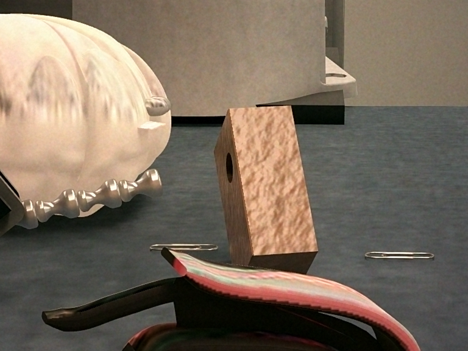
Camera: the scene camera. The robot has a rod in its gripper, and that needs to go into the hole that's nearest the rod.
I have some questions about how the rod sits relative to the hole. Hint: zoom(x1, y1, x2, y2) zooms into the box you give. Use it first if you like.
zoom(50, 50, 310, 310)
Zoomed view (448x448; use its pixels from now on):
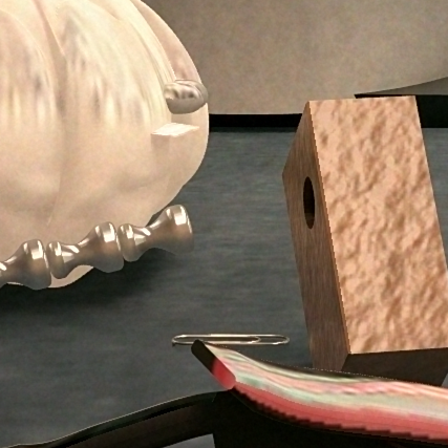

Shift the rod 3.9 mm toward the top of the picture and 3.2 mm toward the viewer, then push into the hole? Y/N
No. Tilt the rod's rear end 11° toward the top of the picture, pivoting on its leading end. Then make that move, and push it straight in.

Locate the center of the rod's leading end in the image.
(188, 227)

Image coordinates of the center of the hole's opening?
(309, 202)

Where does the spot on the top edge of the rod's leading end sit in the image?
(182, 203)

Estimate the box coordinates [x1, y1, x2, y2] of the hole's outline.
[303, 176, 315, 229]

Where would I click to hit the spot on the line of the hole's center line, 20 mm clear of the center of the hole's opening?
(219, 207)

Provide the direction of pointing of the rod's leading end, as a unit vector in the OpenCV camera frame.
[0.95, -0.24, 0.18]

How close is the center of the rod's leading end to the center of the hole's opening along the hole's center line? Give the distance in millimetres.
26.6 mm

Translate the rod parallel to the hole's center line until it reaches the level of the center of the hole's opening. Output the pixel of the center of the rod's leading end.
(306, 220)
